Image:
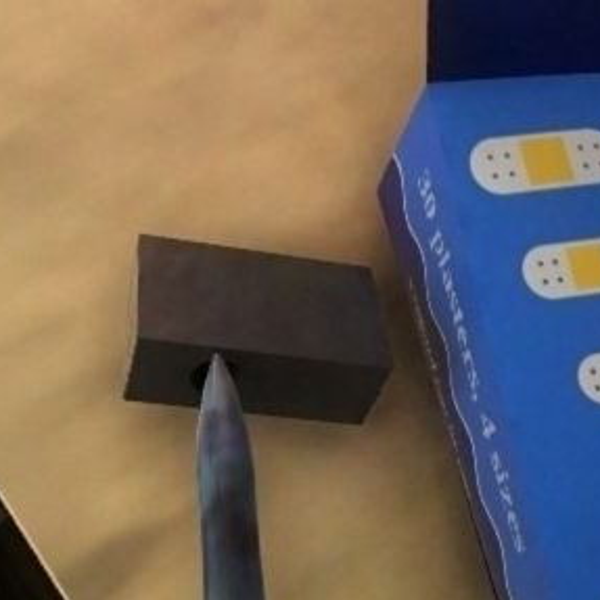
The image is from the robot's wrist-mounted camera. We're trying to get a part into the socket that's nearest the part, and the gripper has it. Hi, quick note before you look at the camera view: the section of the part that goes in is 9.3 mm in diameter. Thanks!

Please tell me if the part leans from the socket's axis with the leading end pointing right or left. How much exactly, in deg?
0.4 deg left
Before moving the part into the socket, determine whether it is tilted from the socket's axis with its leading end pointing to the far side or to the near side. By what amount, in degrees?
14.4 deg to the near side
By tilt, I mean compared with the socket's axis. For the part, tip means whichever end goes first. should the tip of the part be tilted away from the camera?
yes
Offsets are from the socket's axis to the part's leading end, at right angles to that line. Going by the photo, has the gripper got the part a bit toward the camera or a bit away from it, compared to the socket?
A bit toward the camera, 7.0 mm.
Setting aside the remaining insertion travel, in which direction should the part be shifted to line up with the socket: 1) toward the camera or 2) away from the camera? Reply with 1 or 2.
2
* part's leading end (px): (217, 355)
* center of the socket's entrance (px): (216, 378)
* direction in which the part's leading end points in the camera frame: [-0.07, -0.89, 0.46]
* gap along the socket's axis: 0.8 mm
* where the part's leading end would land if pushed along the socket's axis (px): (216, 352)
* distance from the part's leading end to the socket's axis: 7.0 mm
